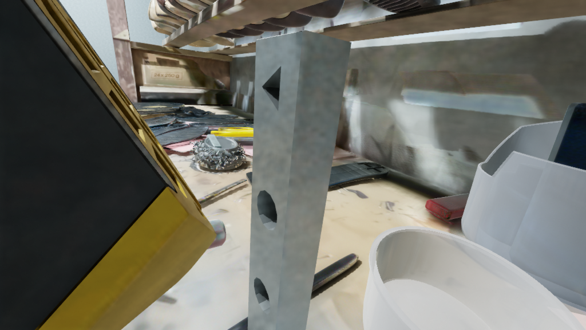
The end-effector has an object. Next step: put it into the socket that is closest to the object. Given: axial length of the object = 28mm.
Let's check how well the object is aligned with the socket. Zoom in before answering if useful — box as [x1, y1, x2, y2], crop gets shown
[200, 170, 300, 270]
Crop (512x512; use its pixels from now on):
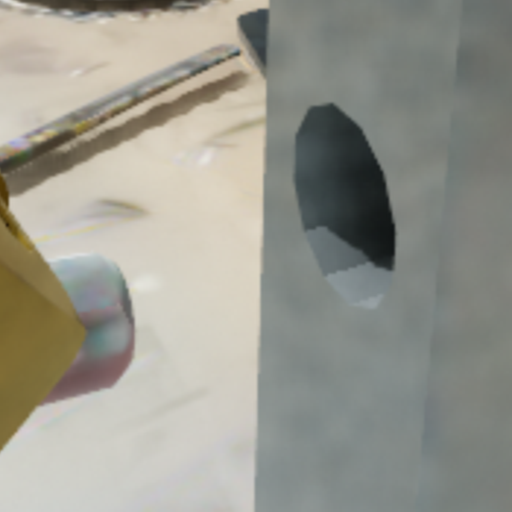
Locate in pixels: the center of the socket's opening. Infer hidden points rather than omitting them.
(341, 205)
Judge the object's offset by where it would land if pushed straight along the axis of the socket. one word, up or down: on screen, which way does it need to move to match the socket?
up
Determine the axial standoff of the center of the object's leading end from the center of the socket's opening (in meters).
0.0155
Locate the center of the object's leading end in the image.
(115, 314)
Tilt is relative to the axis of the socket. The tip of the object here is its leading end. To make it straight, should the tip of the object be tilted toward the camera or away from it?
The tip should be tilted 3° toward the camera.
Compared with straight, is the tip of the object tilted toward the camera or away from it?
The tip is tilted 3° away from the camera.
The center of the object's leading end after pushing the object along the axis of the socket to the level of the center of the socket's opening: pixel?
(335, 248)
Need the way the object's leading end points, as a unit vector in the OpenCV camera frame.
[0.80, -0.05, 0.60]
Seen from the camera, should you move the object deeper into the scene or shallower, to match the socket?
Shallower
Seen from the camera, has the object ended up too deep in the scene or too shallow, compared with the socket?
Too deep
